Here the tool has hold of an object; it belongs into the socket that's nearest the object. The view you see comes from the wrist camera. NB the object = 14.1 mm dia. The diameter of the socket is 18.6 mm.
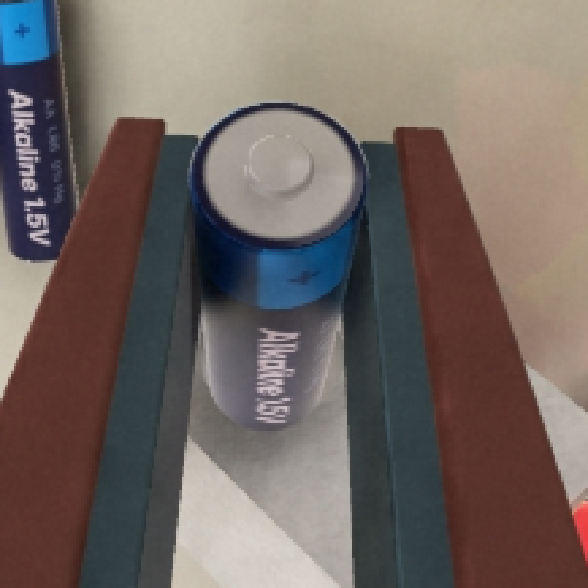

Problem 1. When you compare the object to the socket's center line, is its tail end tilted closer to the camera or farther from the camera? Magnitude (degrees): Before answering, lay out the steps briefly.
If it were straight, the object would be seen about 28° from end-on
It's seen about 19° from end-on
Its tail end leans 28 - 19 = 9° closer to the camera, so its leading end points farther from the camera
Final answer: closer, 9 deg

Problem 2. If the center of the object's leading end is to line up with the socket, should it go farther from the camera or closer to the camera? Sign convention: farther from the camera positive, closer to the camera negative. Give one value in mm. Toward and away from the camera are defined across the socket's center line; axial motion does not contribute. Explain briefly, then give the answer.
Leading end at x=266, y=377, socket at x=271, y=352
Gap along the axis ≈ 3.2 mm
Pushed straight in, it lands at x=265, y=389
Its miss has a component of 36.9 px closer to the camera
Scale that way ≈ 6.98 px/mm
Offset = 36.9 / 6.98 = 5.3 mm
Final answer: 5.3

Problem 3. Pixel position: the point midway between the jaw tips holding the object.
x=275, y=239

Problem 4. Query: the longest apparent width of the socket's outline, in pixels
146 px

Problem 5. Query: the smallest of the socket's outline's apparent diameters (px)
126 px

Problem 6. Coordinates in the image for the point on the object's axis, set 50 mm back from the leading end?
x=279, y=163

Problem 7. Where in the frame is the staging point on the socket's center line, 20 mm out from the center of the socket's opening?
x=276, y=264

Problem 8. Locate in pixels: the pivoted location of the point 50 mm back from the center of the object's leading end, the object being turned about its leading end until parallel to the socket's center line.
x=280, y=87

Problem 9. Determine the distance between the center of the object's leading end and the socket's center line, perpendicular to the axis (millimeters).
5.3 mm
